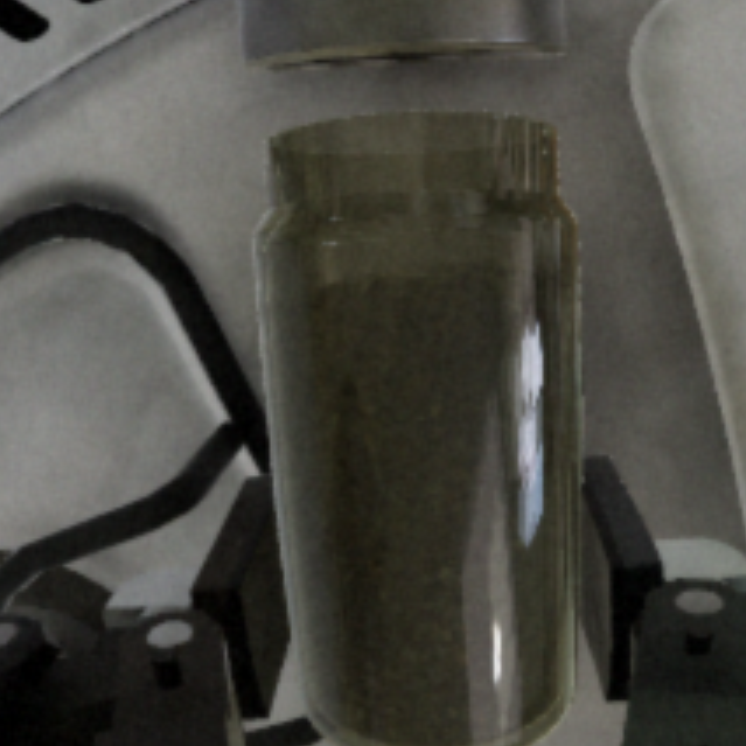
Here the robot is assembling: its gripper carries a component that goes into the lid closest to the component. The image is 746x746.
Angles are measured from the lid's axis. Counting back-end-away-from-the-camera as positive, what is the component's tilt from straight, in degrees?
-12.3 degrees
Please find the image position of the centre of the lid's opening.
(402, 57)
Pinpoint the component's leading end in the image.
(409, 134)
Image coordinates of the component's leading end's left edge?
(265, 145)
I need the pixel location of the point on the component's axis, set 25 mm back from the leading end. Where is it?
(419, 311)
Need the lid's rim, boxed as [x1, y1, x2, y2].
[257, 49, 550, 70]
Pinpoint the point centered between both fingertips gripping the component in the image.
(431, 513)
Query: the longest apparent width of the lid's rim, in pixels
294
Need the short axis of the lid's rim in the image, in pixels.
12
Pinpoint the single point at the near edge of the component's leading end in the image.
(408, 108)
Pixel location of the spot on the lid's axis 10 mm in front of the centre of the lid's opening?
(406, 125)
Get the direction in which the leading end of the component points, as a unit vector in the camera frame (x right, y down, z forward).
[-0.05, -0.96, -0.27]
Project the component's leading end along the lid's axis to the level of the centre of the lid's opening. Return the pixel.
(405, 56)
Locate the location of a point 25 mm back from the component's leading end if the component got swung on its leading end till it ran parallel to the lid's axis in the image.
(419, 304)
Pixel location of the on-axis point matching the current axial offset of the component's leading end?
(407, 133)
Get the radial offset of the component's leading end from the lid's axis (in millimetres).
3.5
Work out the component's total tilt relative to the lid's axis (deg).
12.3
